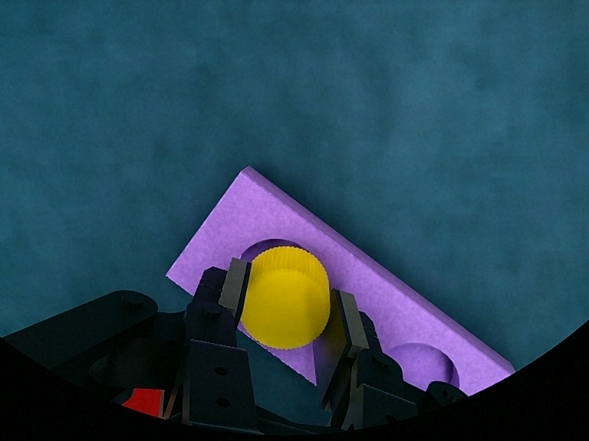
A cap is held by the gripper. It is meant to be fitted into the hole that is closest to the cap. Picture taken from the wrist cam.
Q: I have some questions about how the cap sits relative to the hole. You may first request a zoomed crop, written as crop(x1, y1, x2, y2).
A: crop(160, 180, 350, 370)
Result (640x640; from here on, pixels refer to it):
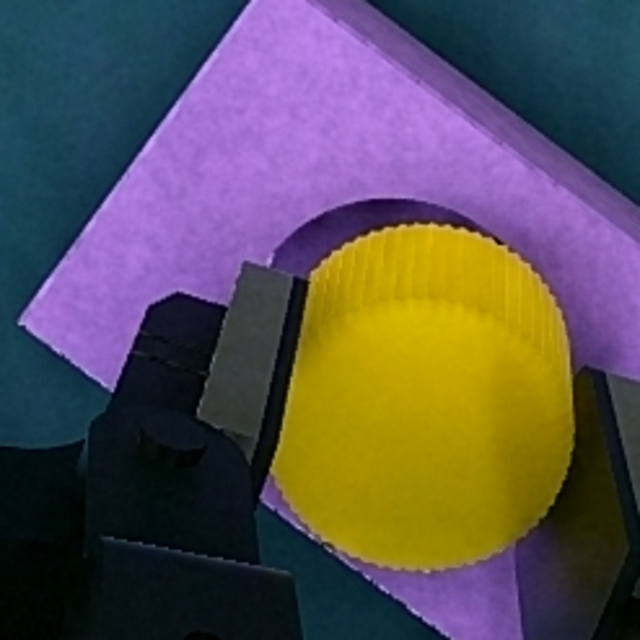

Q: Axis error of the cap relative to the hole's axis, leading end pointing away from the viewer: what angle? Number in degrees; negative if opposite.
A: -6

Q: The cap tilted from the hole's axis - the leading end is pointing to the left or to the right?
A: Left

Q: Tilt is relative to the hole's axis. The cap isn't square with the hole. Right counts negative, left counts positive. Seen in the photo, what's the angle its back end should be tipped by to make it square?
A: 6°

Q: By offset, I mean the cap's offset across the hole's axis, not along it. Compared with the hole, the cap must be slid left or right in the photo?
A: Left

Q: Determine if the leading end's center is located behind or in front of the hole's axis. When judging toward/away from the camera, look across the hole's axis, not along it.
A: In front

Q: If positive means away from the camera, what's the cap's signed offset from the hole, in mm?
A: -2 mm
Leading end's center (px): (425, 353)
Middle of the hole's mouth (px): (394, 347)
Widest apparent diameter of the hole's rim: 309 px
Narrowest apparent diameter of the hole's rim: 290 px
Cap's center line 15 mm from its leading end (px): (419, 425)
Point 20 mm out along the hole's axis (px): (369, 416)
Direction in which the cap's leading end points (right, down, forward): [0.02, -0.34, 0.94]
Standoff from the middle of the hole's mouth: 3 mm
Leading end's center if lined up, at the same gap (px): (391, 357)
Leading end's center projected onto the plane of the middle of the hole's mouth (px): (428, 344)
